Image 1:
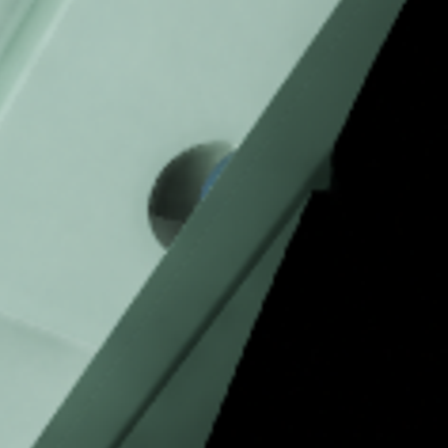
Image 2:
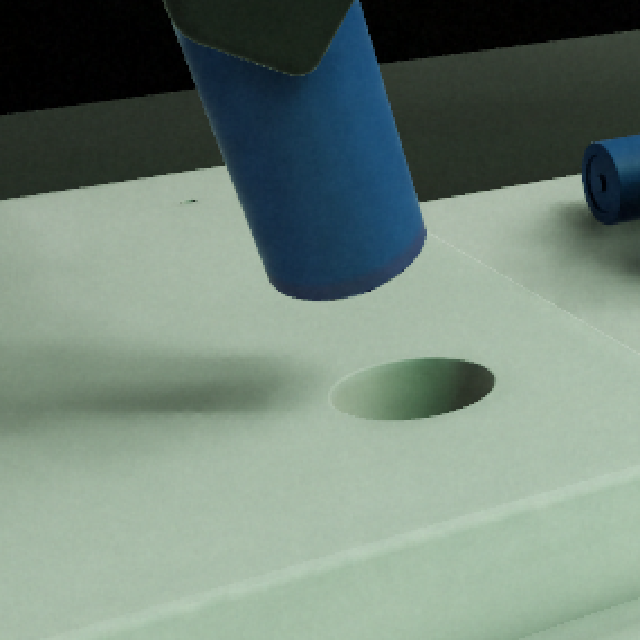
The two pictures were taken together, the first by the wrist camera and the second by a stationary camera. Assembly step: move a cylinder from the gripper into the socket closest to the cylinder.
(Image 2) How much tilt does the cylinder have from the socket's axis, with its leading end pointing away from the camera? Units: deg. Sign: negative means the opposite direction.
17
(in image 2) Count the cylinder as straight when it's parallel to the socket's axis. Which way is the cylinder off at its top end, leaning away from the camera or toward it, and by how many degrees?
Toward the camera, 17°
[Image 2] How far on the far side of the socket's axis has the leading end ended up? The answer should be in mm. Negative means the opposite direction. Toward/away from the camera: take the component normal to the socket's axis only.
-3.0
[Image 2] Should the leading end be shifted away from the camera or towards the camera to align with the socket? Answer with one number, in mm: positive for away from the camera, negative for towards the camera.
3.0
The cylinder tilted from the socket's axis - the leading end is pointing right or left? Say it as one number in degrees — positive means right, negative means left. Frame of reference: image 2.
10
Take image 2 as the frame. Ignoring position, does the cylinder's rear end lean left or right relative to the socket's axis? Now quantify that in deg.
Left, 10 degrees
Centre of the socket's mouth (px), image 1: [211, 203]
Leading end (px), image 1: [263, 209]
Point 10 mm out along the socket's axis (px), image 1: [233, 234]
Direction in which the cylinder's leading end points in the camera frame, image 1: [-0.27, 0.12, 0.96]
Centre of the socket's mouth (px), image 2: [412, 386]
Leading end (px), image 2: [348, 254]
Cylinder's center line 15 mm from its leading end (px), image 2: [304, 123]
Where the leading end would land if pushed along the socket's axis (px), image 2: [363, 403]
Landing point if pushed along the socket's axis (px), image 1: [226, 161]
